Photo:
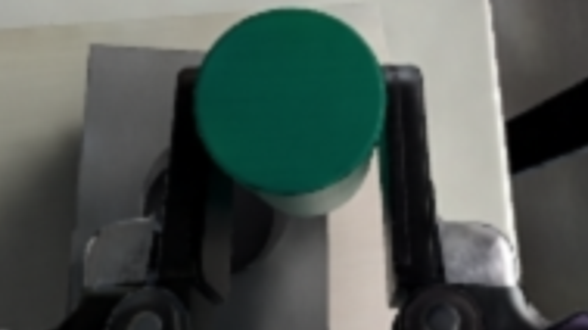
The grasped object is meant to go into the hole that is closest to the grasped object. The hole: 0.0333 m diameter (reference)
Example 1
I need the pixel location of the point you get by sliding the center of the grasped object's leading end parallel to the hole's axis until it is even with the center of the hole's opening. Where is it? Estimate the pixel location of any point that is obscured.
(303, 156)

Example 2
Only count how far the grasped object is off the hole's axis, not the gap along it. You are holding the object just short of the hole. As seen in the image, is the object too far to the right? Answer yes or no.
Yes

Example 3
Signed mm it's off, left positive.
-20 mm

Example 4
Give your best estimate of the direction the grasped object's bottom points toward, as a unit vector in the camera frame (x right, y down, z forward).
[-0.02, 0.23, 0.97]

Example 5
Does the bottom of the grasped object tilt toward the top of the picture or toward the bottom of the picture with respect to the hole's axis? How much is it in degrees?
3.7° up

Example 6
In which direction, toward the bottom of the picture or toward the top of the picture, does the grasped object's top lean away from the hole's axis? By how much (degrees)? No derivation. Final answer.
3.7° down

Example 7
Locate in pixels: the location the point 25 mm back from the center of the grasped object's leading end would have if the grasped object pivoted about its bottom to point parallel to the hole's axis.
(331, 128)

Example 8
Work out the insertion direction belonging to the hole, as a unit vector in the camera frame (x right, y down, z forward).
[-0.25, 0.28, 0.93]

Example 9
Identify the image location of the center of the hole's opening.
(217, 200)

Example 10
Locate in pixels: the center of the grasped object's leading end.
(307, 152)

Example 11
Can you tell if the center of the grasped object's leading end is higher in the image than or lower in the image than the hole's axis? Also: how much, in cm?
1.1 cm higher

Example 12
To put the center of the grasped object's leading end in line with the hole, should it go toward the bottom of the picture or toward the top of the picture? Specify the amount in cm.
1.1 cm down

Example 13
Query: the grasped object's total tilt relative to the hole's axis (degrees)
13.9
